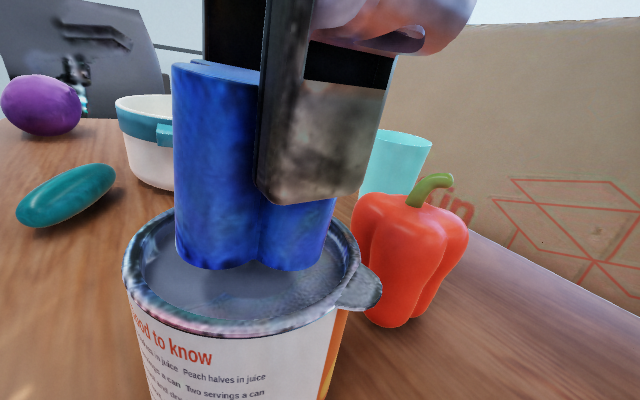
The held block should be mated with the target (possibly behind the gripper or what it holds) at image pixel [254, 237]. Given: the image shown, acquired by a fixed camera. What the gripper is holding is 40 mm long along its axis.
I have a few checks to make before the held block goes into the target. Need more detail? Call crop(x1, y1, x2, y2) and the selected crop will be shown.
crop(30, 10, 420, 400)
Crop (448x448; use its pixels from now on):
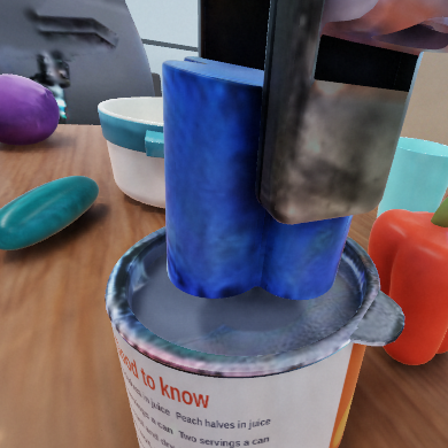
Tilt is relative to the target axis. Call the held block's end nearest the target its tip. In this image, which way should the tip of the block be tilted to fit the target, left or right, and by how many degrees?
Right, 4 degrees
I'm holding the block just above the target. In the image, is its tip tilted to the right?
No
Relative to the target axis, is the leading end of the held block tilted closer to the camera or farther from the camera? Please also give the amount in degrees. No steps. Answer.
farther, 2°
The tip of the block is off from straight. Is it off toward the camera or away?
away
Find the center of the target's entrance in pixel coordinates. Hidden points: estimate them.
x=257, y=261
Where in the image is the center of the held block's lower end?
x=256, y=248
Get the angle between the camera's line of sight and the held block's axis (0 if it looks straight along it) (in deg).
56°
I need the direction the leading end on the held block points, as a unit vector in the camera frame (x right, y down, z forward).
[-0.22, 0.87, 0.44]
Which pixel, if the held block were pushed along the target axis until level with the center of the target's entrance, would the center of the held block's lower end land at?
x=256, y=262
